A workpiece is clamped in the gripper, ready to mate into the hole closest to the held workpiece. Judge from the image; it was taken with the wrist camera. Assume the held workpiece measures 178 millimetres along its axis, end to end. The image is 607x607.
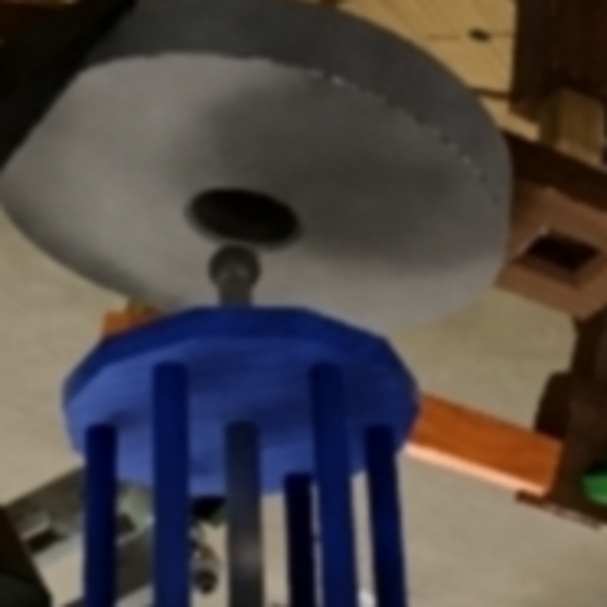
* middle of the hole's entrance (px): [243, 220]
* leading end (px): [233, 249]
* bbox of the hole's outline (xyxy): [187, 190, 299, 249]
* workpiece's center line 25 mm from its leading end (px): [239, 386]
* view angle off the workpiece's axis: 53.1°
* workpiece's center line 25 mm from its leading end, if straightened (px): [203, 391]
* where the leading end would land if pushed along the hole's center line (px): [239, 221]

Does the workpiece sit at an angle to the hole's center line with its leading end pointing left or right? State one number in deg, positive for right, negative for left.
-11.3

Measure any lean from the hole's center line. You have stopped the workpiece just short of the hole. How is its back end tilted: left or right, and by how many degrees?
Right, 11.3°

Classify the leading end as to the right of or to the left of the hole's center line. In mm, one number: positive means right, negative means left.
-0.5

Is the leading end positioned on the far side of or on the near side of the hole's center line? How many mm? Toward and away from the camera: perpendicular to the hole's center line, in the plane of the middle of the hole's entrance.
0.3 mm to the far side

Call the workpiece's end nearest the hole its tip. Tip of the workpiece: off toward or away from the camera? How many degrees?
Away, 7.5°

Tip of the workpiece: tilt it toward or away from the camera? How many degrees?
Toward, 7.5°
